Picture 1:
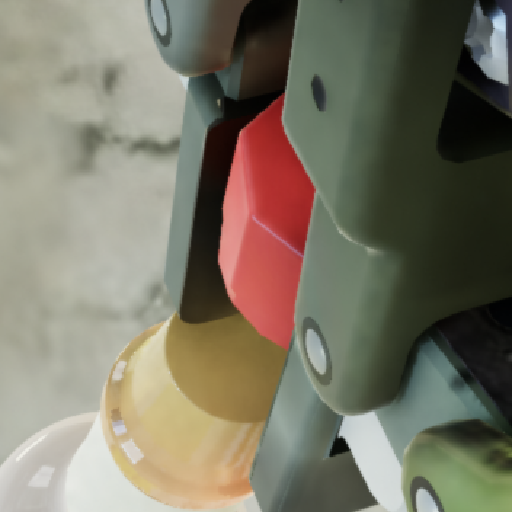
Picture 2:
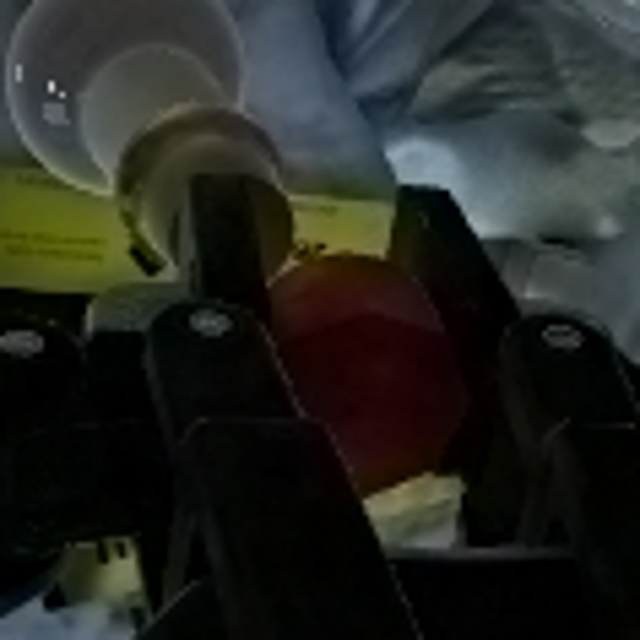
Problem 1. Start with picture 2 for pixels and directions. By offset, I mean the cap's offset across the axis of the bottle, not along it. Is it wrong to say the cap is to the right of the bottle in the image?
No

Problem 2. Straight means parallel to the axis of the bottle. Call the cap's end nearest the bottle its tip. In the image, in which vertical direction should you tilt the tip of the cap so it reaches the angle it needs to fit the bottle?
Down

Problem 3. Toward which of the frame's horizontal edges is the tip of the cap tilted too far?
Toward the top edge

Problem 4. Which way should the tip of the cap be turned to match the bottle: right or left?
Left

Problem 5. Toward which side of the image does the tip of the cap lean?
Right
